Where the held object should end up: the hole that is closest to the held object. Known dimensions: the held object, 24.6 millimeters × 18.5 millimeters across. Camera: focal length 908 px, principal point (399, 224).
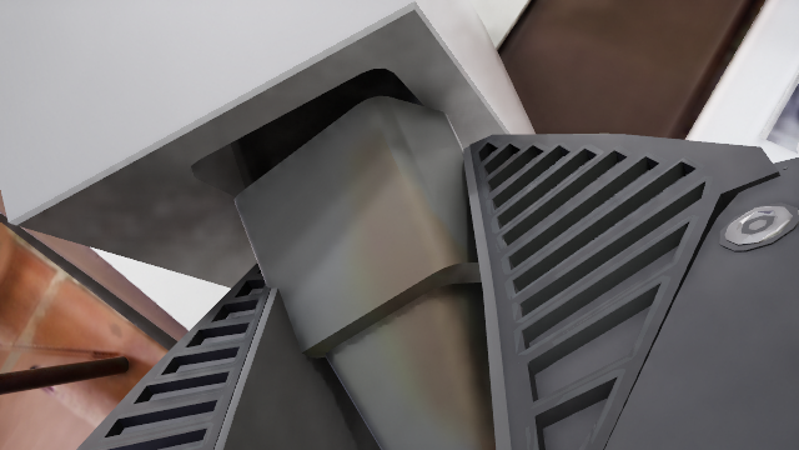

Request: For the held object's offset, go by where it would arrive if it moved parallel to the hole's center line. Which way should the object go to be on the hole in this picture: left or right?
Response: left

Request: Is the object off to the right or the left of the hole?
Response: It's off to the right.

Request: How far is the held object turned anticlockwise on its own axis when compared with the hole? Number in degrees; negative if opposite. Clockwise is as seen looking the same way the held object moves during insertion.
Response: 15.9

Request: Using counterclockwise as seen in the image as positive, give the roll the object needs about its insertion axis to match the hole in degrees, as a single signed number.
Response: -15.9

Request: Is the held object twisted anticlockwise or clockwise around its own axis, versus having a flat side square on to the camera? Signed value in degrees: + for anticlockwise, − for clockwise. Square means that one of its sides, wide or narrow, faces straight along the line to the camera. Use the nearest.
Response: 30.1

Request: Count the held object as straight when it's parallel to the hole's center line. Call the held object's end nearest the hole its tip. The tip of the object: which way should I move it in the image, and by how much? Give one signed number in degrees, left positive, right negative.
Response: -2.8°

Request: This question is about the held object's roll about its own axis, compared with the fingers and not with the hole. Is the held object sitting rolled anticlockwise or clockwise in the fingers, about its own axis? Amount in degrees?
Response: anticlockwise, 15.1 degrees

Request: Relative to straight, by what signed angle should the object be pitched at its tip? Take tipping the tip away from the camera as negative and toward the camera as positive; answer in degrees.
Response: -2.4°

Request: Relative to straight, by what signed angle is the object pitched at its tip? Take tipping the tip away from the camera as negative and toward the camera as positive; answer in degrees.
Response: +2.4°

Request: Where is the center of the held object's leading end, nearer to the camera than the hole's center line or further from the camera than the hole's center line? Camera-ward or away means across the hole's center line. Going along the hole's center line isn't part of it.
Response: further
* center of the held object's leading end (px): (341, 158)
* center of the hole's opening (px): (316, 144)
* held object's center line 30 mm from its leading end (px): (440, 382)
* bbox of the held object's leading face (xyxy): [225, 92, 454, 210]
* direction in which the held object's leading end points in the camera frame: [-0.40, -0.87, 0.28]
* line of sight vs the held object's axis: 68.3 degrees
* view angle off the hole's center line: 64.4 degrees

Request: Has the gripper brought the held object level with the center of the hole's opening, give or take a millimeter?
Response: yes
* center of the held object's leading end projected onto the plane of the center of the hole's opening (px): (339, 152)
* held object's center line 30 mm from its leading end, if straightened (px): (428, 385)
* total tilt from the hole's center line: 3.7 degrees
